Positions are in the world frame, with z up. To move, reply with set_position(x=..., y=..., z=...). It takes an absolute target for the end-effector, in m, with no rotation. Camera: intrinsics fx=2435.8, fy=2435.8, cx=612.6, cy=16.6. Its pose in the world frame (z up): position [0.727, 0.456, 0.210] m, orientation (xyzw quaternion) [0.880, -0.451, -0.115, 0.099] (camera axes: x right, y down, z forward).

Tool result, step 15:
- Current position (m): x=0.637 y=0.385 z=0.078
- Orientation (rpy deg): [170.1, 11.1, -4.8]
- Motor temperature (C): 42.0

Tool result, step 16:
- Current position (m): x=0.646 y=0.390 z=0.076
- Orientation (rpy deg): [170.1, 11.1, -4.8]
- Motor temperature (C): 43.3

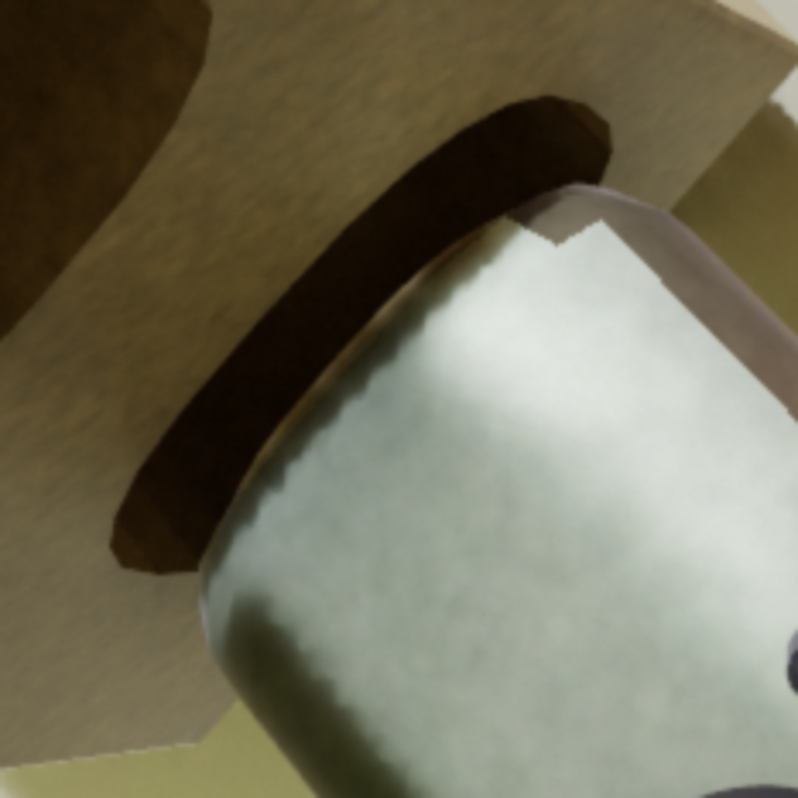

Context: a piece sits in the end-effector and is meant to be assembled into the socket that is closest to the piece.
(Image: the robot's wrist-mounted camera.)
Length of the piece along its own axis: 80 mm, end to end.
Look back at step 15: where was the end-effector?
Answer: x=0.637 y=0.385 z=0.078
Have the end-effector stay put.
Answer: set_position(x=0.646, y=0.390, z=0.076)
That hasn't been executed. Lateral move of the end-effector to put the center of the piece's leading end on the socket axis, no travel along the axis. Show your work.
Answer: Now at x=0.646 y=0.390 z=0.076
Move by x=0.002 y=0.002 z=0.003
x: 0.646 + 0.002 = 0.648
y: 0.390 + 0.002 = 0.392
z: 0.076 + 0.003 = 0.079
=> set_position(x=0.648, y=0.392, z=0.079)
